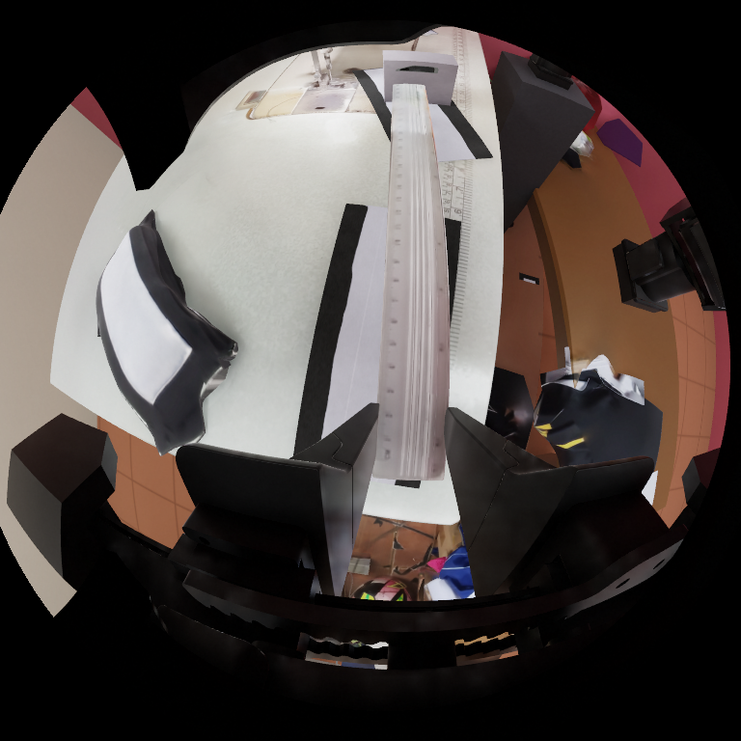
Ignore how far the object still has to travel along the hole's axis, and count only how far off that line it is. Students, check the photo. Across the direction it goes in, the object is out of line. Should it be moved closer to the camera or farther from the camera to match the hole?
Closer
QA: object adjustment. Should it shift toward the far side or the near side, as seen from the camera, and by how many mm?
Near side, 3 mm
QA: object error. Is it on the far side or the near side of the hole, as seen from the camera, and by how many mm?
Far side, 3 mm
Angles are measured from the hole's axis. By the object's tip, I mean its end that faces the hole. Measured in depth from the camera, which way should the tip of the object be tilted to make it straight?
Toward the camera
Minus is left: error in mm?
-11 mm
